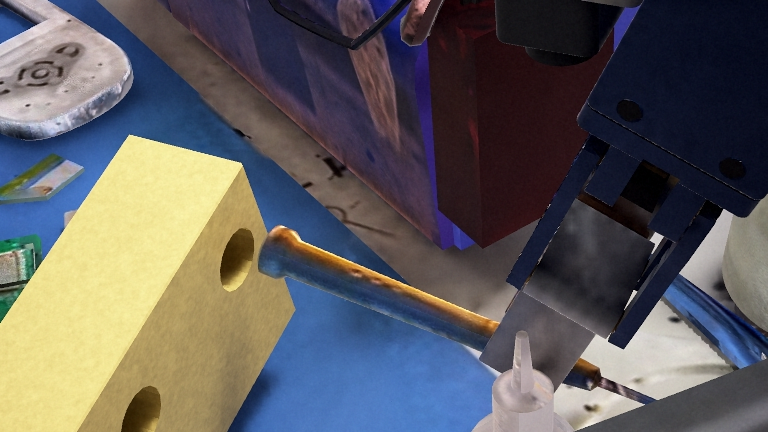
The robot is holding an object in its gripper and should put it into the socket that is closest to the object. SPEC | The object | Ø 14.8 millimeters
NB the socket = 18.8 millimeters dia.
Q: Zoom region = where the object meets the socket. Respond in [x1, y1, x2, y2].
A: [150, 80, 460, 390]
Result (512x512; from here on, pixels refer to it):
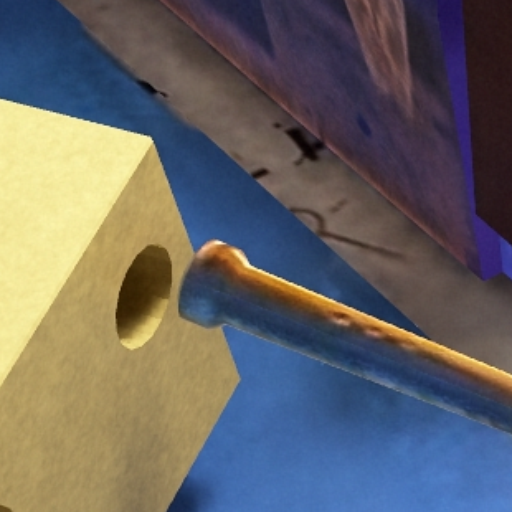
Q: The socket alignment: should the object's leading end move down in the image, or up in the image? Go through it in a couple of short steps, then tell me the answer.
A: Leading end at [192, 276], socket at [144, 296]
Gap along the axis ≈ 7.7 mm
Pushed straight in, it lands at [153, 266]
Its miss has a component of 31.6 px up in the image
Scale that way ≈ 5.74 px/mm
Offset = 31.6 / 5.74 = 5.5 mm
Answer: Down
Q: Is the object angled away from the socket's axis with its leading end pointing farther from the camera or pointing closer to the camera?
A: Closer
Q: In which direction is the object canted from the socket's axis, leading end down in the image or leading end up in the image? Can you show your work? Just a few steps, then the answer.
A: Leading end at [192, 276]
50 mm back along its center line: [454, 382]
If it were straight, that would be at [453, 348]
The difference has a component of 31.9 px down in the image
At about 5.98 px/mm, that's 31.9 / 5.98 = 5.3 mm
Its rear end leans asin(5.3 / 50) = 6° that way, so its leading end points up in the image
Answer: Up
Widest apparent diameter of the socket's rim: 110 px
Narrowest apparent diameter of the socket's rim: 50 px
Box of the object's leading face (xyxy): [171, 236, 212, 317]
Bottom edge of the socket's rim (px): [129, 349]
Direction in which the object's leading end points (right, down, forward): [-0.91, -0.35, 0.24]
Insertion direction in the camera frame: [-0.90, -0.23, 0.38]
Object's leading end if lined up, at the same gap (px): [182, 307]
